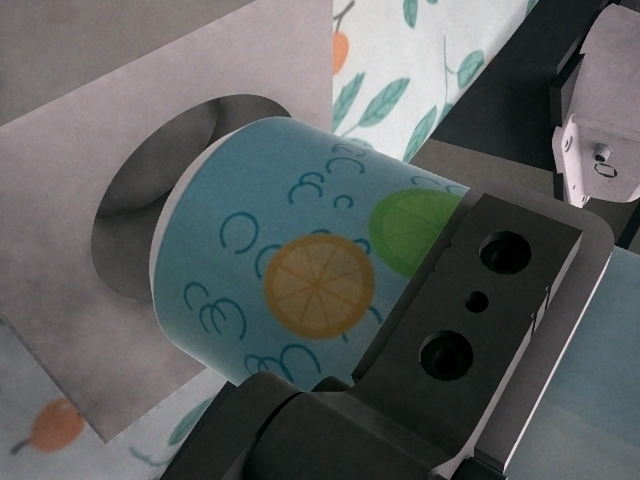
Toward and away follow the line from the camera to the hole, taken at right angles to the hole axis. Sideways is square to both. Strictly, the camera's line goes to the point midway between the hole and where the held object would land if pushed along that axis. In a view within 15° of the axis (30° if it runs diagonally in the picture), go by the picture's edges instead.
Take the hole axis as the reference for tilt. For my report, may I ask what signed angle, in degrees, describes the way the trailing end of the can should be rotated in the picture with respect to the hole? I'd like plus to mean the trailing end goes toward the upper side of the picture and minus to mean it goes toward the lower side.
-14°
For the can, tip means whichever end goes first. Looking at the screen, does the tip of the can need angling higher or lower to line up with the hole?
Higher
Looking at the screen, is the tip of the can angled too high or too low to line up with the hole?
Too low
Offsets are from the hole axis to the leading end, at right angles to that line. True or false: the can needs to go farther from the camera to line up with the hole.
True
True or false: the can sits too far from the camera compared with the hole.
False
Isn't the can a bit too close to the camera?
Yes
